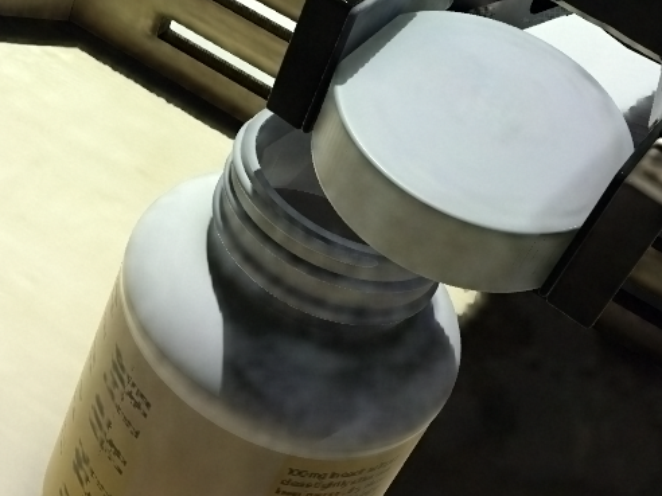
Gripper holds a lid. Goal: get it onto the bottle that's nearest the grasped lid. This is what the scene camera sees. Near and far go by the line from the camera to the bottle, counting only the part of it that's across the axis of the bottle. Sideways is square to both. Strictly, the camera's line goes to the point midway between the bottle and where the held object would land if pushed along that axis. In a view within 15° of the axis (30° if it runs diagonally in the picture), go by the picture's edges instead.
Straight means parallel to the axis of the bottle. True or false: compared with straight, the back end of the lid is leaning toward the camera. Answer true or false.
true

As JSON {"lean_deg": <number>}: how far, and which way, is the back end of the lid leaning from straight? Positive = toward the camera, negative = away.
{"lean_deg": 11}

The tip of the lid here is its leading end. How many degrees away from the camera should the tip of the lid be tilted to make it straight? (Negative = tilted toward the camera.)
-11°

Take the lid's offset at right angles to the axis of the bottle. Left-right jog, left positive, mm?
12 mm

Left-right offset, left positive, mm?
-12 mm

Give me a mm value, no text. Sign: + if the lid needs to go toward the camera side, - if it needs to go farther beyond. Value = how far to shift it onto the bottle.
-5

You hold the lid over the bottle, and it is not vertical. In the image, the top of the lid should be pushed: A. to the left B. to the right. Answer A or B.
B
